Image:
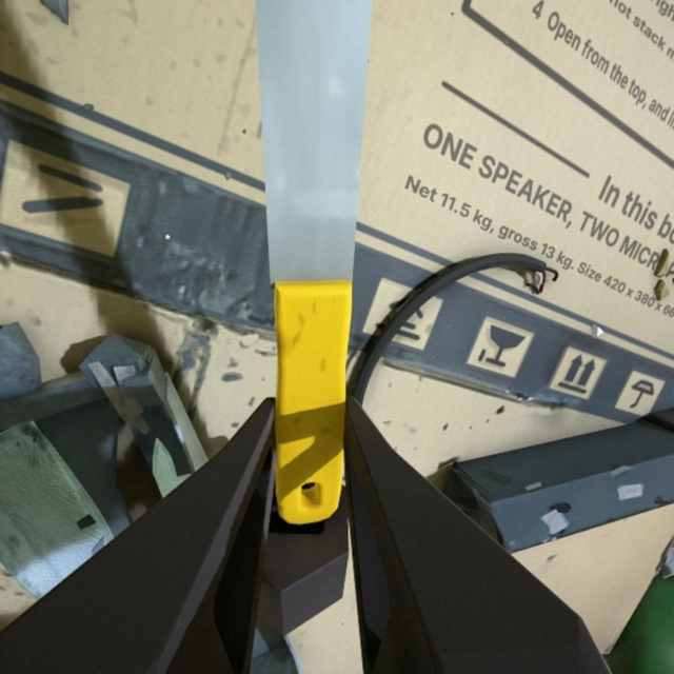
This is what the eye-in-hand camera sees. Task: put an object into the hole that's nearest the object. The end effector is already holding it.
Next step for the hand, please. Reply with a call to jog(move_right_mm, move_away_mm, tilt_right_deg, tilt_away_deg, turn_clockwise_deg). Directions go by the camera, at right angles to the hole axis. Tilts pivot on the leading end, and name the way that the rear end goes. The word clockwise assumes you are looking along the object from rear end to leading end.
jog(-7.0, 0.1, 0, 0, 11)

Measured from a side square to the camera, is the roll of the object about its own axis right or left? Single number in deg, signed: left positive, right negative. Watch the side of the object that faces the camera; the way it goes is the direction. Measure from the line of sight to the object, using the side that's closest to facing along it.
-8

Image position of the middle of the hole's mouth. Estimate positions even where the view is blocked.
(290, 514)

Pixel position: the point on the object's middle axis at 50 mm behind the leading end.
(310, 423)

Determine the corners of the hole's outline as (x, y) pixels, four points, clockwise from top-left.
(258, 495), (326, 498), (325, 534), (250, 532)

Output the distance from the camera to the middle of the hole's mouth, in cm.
15.5 cm

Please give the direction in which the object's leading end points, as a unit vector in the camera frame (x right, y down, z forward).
[-0.06, 0.85, 0.52]

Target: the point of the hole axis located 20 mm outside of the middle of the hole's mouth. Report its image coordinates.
(289, 483)

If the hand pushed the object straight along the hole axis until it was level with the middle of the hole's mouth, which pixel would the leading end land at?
(307, 513)

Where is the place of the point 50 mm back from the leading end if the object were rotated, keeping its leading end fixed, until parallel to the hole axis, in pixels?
(309, 424)
